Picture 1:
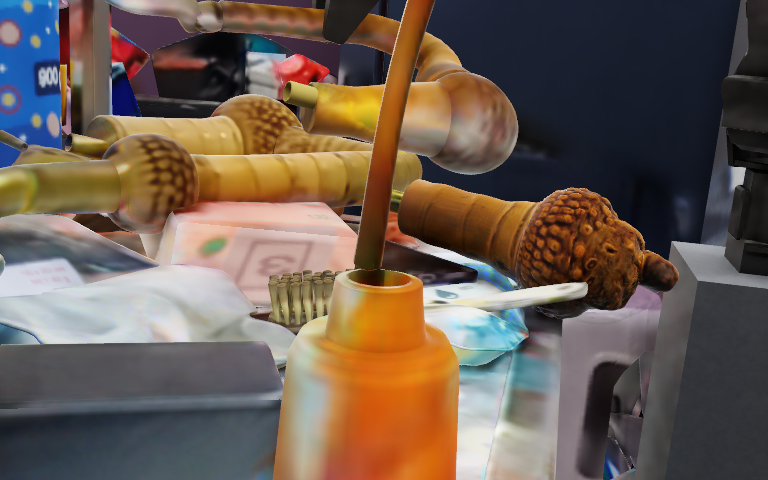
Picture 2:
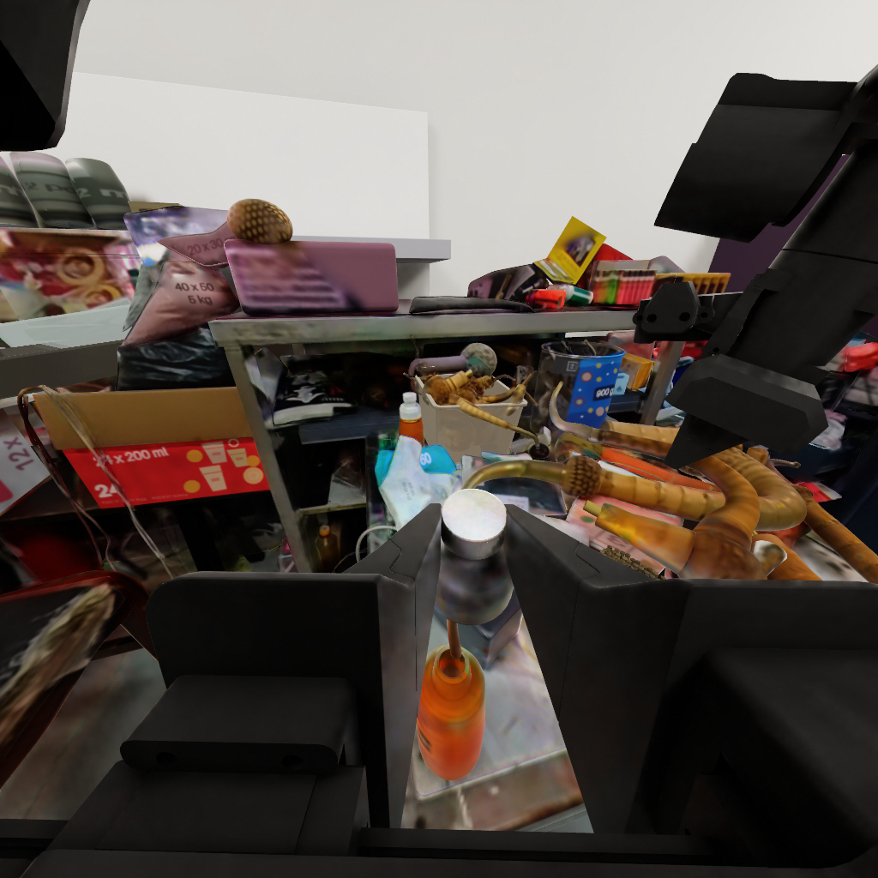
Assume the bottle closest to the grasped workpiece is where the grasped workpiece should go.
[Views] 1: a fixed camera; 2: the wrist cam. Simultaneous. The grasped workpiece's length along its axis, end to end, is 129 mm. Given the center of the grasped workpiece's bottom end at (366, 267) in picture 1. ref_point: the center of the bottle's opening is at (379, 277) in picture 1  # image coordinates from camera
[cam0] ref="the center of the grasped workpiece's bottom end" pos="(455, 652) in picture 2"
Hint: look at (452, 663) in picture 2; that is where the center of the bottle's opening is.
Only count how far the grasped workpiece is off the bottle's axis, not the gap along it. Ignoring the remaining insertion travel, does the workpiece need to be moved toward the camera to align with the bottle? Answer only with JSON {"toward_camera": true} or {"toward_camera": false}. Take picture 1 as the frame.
{"toward_camera": true}
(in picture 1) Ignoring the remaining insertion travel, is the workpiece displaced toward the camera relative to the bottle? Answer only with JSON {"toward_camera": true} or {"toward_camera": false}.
{"toward_camera": false}
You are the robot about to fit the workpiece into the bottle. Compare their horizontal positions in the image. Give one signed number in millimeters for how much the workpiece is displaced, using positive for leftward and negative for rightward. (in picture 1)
+3.3 mm
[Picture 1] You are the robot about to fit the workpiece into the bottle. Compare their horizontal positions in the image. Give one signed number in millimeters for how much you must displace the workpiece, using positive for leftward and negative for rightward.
-3.3 mm
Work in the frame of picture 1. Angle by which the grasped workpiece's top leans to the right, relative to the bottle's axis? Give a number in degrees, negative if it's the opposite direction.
8
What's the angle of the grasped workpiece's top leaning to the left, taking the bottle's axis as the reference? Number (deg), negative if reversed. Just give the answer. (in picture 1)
-8
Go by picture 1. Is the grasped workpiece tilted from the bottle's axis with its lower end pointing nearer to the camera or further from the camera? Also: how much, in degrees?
4 degrees further
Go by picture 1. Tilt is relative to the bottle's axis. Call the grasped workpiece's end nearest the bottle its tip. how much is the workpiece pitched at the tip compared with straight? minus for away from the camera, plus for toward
-4°
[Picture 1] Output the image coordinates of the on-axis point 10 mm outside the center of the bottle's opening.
(382, 236)
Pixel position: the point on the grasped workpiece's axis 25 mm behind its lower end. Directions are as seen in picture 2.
(457, 635)
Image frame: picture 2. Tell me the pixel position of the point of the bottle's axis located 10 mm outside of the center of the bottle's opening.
(452, 653)
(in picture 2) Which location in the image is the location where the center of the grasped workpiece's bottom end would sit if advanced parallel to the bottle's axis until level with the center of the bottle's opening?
(455, 654)
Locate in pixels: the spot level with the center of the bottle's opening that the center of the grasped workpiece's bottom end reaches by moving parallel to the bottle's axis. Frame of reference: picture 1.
(366, 271)
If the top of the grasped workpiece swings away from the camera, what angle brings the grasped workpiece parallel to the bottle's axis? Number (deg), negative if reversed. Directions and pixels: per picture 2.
9
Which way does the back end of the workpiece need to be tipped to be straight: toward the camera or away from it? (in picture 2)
The back end needs to be tipped away from the camera.
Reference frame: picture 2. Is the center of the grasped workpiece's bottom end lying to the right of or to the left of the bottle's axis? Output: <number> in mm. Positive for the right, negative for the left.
1.9
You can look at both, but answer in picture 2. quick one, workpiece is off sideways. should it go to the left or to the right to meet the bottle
to the left
